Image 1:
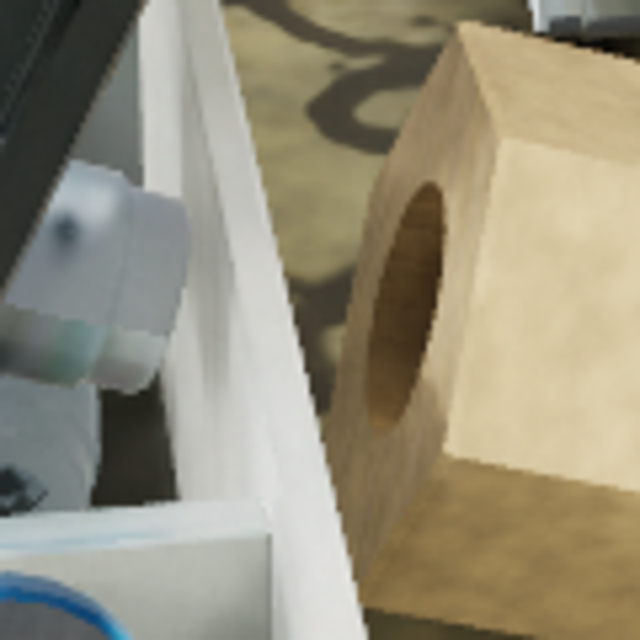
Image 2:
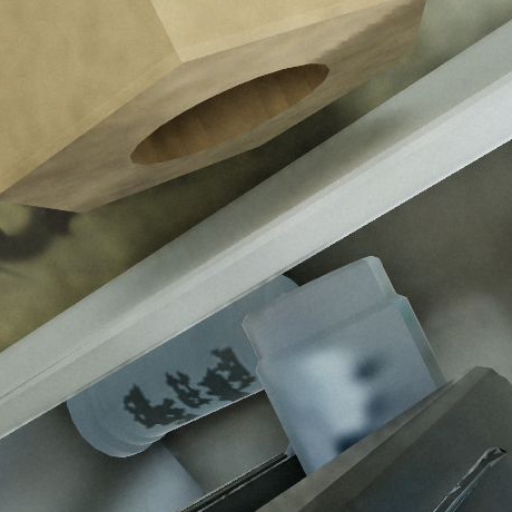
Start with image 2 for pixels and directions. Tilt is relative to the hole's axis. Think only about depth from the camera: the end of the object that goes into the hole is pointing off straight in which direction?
Away from the camera
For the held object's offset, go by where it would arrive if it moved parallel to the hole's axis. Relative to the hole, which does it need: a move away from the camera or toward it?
toward
